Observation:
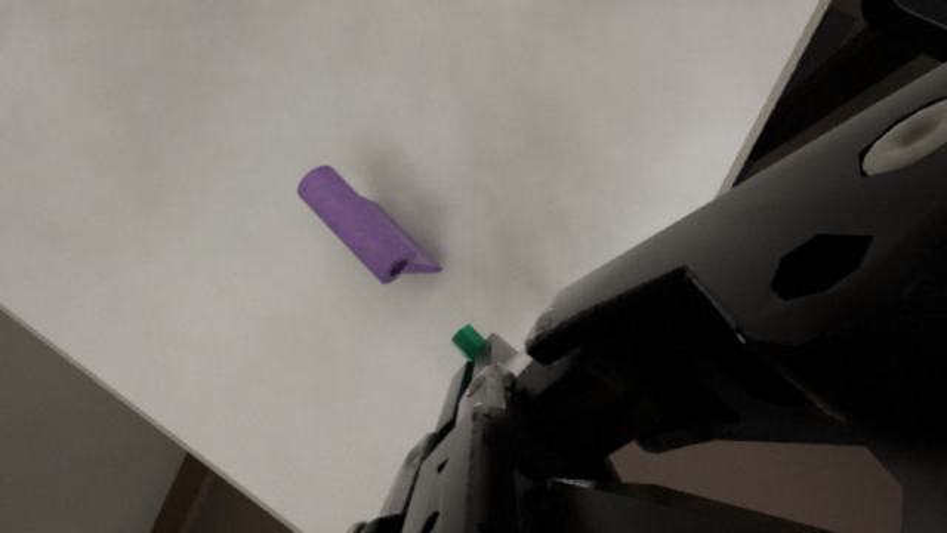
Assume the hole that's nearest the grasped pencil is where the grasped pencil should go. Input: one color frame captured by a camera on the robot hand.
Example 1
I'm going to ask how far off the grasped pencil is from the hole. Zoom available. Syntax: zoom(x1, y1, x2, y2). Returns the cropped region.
zoom(310, 250, 500, 440)
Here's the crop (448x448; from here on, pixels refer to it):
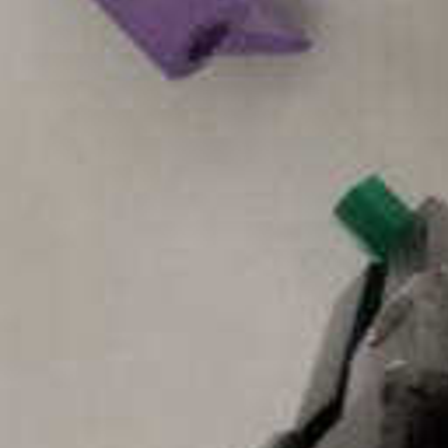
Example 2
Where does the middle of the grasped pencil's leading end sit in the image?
x=352, y=196
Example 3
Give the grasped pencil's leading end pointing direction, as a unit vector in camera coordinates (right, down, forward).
[-0.69, -0.65, 0.31]
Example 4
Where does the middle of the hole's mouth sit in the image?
x=209, y=41
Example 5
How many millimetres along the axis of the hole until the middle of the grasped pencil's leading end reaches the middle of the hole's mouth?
32.0 mm
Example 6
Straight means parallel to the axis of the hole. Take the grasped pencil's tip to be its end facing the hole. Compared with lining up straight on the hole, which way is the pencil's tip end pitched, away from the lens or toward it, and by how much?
Away from the lens, 7°
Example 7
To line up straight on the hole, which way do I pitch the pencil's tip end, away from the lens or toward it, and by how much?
Toward the lens, 7°
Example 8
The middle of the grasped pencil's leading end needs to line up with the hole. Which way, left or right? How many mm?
0.7 mm right
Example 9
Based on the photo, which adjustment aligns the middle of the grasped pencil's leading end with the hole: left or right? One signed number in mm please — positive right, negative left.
0.7
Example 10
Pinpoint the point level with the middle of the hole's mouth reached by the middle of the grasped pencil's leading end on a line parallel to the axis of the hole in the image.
x=188, y=26
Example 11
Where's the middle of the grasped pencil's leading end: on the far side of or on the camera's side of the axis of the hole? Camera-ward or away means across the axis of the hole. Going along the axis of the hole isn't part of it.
Camera's side
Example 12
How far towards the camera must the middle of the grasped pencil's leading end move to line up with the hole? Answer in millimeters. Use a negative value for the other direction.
-10.8
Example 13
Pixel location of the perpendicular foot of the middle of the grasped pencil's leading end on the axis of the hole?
x=361, y=198
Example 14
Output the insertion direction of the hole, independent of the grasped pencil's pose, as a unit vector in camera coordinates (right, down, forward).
[-0.70, -0.69, 0.19]
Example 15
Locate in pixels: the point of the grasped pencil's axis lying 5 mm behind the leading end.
x=379, y=223
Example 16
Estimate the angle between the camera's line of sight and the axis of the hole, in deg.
72
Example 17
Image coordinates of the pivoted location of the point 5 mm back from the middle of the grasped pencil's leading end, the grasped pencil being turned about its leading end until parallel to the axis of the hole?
x=379, y=224
